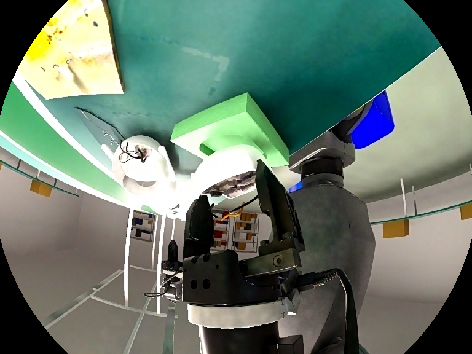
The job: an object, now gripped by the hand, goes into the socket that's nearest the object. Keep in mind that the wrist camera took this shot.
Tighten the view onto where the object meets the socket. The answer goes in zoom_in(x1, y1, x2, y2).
zoom_in(120, 30, 330, 240)
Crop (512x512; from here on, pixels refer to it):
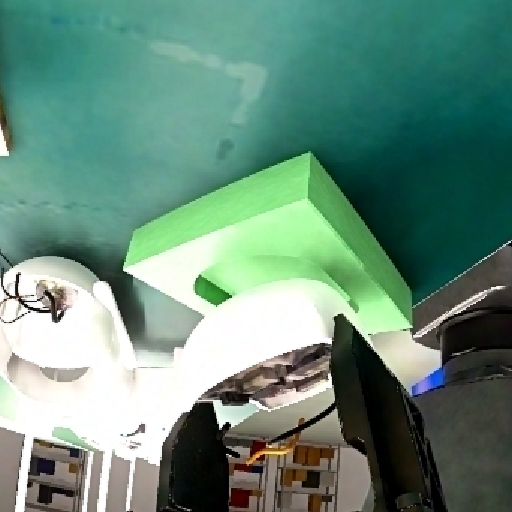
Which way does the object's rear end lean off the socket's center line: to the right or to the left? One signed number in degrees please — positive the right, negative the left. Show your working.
Leading end at (264,319)
50 mm back along its center line: (306,435)
If it were straight, that would be at (251,442)
The difference has a component of 53.8 px to the right
At about 2.66 px/mm, that's 53.8 / 2.66 = 20.2 mm
Its rear end leans asin(20.2 / 50) = 24° that way, so its leading end points to the left
Answer: +24
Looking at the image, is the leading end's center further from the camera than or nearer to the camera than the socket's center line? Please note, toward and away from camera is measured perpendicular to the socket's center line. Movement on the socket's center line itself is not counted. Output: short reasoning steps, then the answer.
Leading end at (264,319), socket at (277,300)
Gap along the axis ≈ 21.4 mm
Pushed straight in, it lands at (269,274)
Its miss has a component of 24.8 px nearer to the camera
Scale that way ≈ 1.01 px/mm
Offset = 24.8 / 1.01 = 24.6 mm
Answer: nearer
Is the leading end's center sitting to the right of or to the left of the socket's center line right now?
left
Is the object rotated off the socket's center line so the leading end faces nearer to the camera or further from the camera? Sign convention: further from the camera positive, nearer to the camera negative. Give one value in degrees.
+2
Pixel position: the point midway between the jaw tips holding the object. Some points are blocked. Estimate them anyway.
(266,359)
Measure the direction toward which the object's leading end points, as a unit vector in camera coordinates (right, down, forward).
[-0.33, -0.90, 0.30]
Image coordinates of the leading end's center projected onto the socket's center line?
(273,341)
